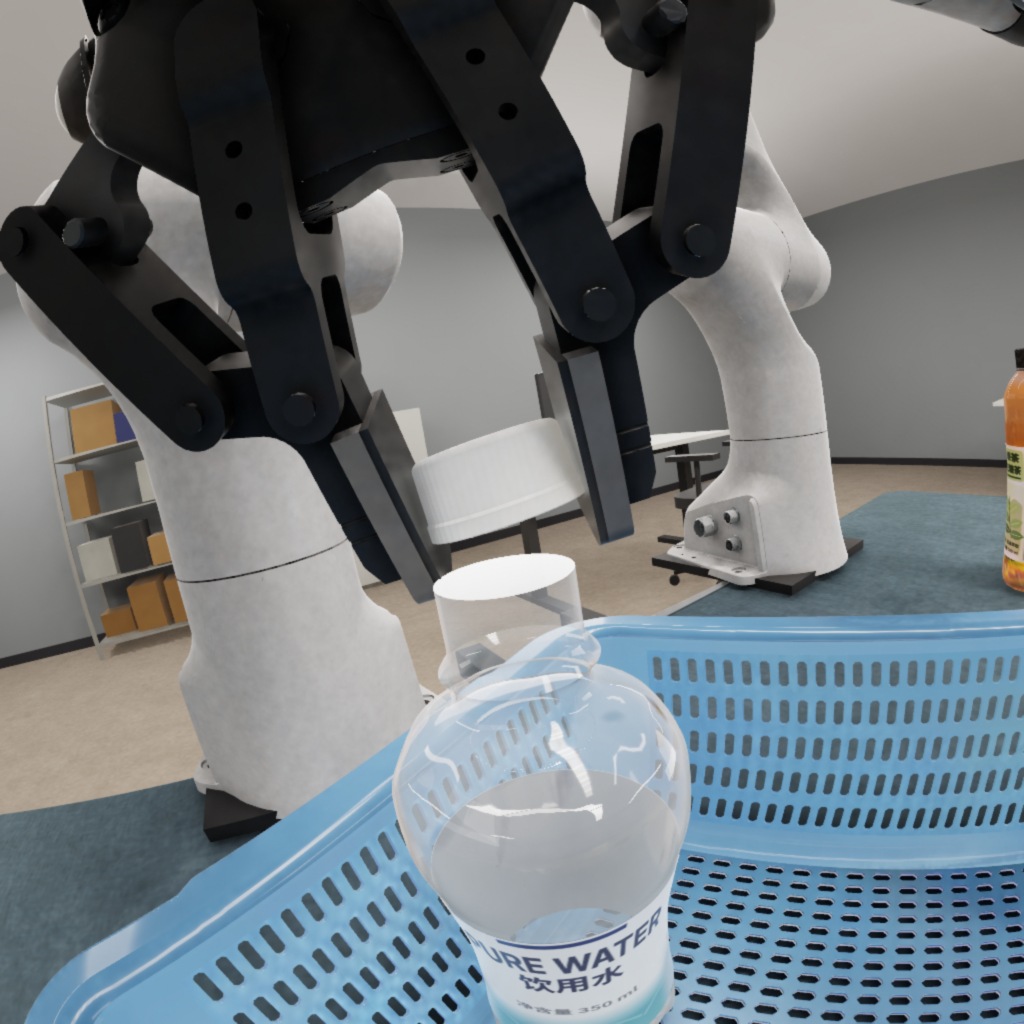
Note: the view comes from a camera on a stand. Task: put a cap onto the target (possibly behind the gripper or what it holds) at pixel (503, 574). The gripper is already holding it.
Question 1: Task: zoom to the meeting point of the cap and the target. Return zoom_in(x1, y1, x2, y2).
zoom_in(360, 390, 600, 630)
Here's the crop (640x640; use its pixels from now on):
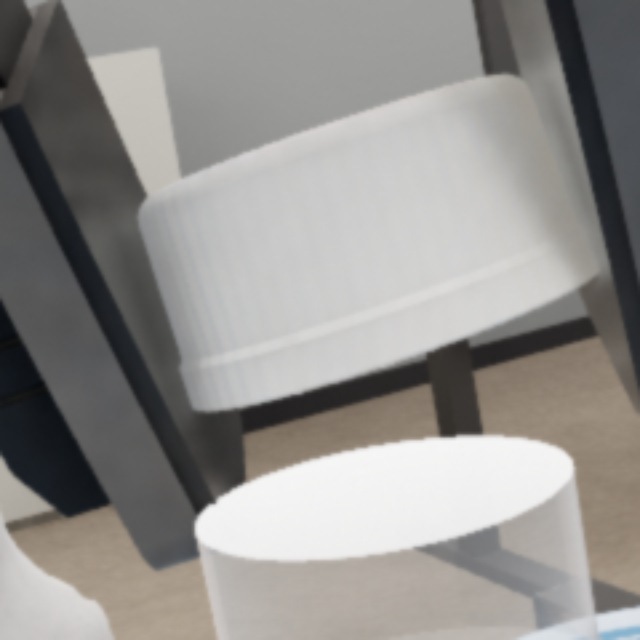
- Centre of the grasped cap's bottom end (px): (395, 336)
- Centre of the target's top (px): (383, 491)
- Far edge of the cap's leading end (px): (392, 317)
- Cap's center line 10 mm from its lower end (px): (349, 202)
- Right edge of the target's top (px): (573, 457)
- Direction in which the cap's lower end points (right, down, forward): [0.32, 0.94, 0.10]
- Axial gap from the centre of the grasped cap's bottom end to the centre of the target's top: 8 mm
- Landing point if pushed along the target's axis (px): (414, 446)

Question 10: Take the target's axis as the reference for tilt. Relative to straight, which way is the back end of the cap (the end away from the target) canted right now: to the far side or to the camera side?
Far side

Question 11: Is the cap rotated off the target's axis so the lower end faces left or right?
Right

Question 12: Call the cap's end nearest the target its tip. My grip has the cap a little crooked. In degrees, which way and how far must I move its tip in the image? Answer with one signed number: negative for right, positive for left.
9°

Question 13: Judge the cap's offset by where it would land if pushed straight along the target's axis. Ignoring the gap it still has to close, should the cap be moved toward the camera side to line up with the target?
Yes

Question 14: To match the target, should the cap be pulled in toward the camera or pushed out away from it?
Pulled in
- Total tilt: 10°
